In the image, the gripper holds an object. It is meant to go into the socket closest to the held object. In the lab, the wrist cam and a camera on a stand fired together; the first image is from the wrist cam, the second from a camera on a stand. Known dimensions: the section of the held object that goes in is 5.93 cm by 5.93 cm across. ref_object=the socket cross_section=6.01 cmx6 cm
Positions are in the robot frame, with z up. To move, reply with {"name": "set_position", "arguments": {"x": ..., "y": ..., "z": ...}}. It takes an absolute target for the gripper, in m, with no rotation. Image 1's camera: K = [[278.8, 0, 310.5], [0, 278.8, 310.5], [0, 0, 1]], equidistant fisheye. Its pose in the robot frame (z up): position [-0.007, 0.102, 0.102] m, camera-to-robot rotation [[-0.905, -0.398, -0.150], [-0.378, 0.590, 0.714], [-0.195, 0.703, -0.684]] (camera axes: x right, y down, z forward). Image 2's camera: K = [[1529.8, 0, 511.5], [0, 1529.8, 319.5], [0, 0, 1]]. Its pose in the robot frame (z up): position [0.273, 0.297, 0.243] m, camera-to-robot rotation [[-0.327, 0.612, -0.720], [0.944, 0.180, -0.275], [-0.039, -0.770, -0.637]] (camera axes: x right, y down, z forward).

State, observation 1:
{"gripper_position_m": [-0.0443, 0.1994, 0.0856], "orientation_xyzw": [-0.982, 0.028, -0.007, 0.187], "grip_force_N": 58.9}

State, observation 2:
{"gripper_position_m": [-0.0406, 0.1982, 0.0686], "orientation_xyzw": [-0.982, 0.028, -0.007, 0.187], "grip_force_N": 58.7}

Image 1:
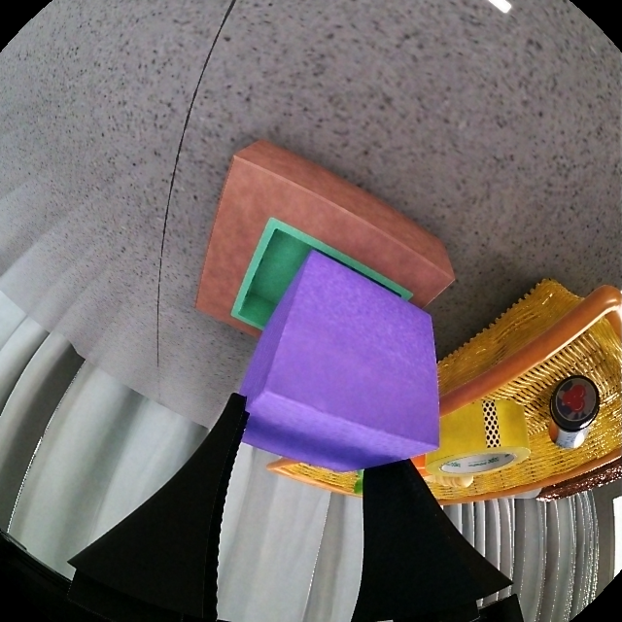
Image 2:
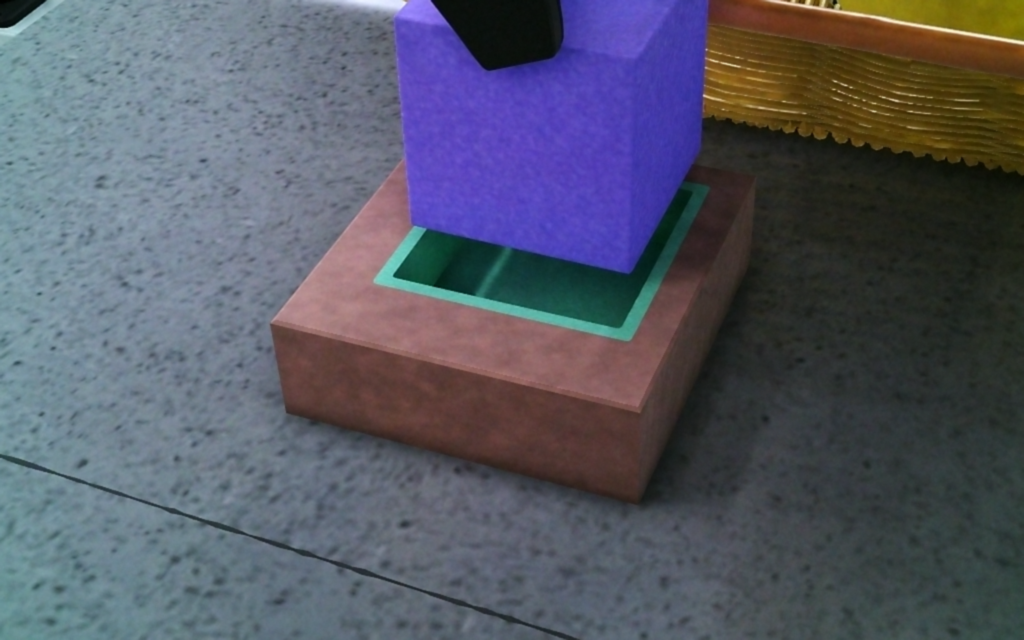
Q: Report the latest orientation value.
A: [-0.982, 0.028, -0.007, 0.187]
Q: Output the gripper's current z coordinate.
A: 0.0686
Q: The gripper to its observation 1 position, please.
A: {"name": "set_position", "arguments": {"x": -0.0443, "y": 0.1994, "z": 0.0856}}
